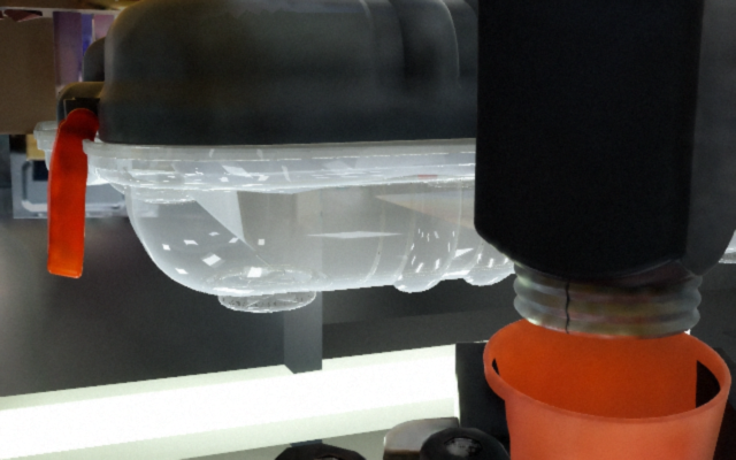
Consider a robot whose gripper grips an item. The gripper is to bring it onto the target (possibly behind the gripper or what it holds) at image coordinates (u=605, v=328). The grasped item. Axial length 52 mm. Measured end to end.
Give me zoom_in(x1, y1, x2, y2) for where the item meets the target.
zoom_in(376, 100, 736, 460)
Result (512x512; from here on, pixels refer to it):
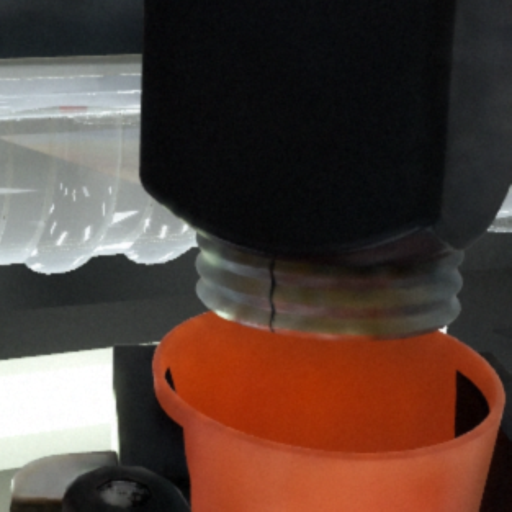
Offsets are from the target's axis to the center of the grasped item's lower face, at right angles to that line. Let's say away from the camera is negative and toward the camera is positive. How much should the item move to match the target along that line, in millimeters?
-3.1 mm
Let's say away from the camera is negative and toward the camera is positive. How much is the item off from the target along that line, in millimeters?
+3.1 mm
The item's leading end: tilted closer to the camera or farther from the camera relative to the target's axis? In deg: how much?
8° closer
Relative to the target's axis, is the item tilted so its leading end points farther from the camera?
No
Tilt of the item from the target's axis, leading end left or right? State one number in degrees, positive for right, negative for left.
1
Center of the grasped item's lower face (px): (323, 364)
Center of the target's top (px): (325, 325)
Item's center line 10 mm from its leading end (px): (318, 439)
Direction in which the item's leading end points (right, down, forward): [-0.03, -0.95, -0.30]
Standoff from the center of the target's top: 4.0 mm
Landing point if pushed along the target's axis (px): (325, 332)
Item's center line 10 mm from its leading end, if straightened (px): (319, 444)
